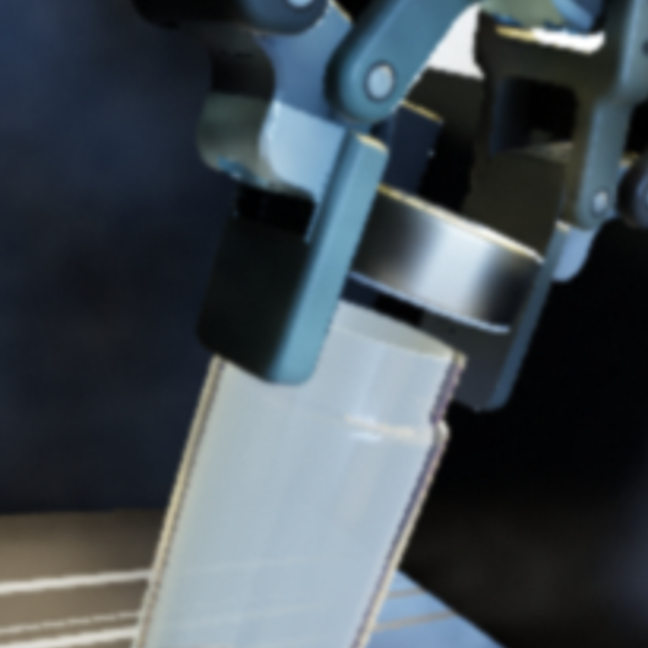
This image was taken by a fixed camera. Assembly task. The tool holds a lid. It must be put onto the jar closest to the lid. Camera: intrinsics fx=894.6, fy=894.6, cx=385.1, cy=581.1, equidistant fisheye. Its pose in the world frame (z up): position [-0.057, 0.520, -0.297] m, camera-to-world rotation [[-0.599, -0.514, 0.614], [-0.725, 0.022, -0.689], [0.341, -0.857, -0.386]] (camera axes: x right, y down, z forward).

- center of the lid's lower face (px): [388, 275]
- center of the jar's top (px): [336, 382]
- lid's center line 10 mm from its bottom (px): [412, 222]
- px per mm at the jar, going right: 5.6
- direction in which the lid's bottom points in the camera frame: [-0.39, 0.82, 0.41]
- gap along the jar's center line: 21.3 mm
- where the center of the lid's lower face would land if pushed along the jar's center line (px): [346, 389]
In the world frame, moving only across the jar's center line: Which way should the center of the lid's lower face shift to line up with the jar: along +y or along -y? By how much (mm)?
-y, 0.1 mm
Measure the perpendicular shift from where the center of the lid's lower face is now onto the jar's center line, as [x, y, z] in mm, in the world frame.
[3.4, -0.1, 0.0]
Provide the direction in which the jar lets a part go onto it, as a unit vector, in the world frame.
[0.00, 0.00, -1.00]
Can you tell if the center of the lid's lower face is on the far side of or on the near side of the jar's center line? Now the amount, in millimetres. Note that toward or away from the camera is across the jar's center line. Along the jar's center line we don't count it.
Unclear from this view: somewhere between 12.0 mm to the near side and 0.0 mm. I'd look again from closer, or from another side.
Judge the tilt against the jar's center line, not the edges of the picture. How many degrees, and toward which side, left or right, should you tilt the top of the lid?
3 degrees, left
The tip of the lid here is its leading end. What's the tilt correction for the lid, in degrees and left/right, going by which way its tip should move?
3° right
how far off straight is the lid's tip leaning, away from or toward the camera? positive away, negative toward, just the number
+2°
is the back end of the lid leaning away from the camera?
no
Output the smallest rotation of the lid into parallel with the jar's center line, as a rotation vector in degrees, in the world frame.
[-1, 4, 0]
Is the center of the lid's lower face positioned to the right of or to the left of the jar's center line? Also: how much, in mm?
right, 2.2 mm
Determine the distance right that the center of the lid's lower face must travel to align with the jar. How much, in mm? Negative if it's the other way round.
-2.2
